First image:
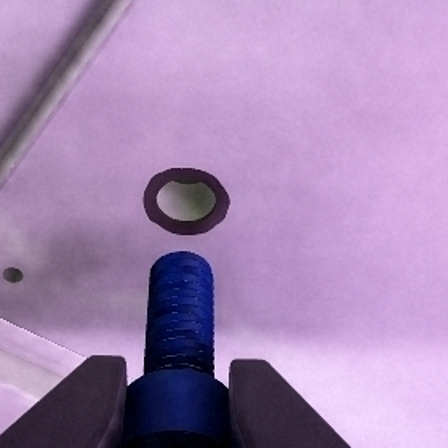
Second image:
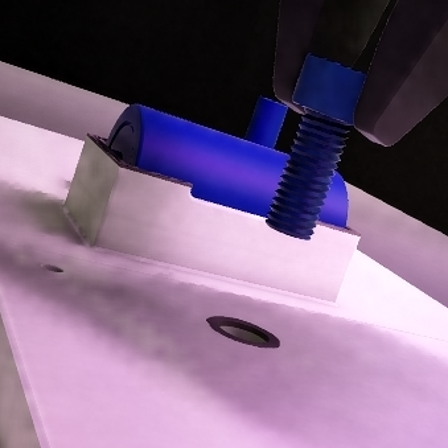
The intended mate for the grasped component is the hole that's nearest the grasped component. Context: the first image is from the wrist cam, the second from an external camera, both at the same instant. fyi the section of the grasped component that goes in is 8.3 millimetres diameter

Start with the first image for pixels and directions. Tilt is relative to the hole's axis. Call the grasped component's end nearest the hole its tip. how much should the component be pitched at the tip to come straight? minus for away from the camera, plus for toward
-2°

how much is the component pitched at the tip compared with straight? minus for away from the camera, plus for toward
+2°

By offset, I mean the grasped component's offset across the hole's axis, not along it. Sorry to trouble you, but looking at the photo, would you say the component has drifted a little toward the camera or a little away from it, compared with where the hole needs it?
toward

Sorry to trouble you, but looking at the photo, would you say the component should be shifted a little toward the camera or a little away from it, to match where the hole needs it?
away
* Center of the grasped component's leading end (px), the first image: [181, 274]
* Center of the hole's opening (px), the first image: [186, 202]
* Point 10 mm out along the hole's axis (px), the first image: [184, 247]
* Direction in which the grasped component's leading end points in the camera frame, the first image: [0.02, -0.66, 0.75]
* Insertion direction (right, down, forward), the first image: [0.03, -0.63, 0.77]
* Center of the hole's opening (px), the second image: [244, 331]
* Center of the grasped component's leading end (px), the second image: [288, 231]
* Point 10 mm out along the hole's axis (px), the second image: [264, 275]
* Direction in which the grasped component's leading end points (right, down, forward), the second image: [-0.35, 0.92, 0.16]
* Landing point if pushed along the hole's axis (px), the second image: [252, 330]
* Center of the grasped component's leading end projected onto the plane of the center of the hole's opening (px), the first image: [185, 188]
